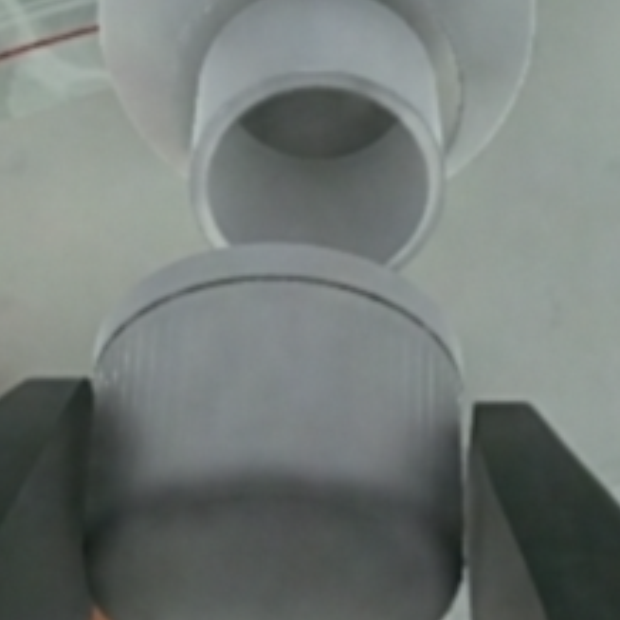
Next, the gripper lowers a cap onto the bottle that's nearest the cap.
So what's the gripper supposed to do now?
Tilt the cap's tail end 17° closer to the camera, pivoting on its leading end. Move the cap 3 mm right. Then push it straight on.
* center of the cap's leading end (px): (278,368)
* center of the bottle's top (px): (317,187)
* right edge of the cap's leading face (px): (461,371)
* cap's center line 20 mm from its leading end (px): (272,583)
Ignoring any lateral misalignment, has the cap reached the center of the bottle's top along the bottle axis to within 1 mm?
no
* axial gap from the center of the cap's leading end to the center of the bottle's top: 30 mm
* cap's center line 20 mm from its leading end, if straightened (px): (274,524)
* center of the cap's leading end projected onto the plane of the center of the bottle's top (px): (283,184)
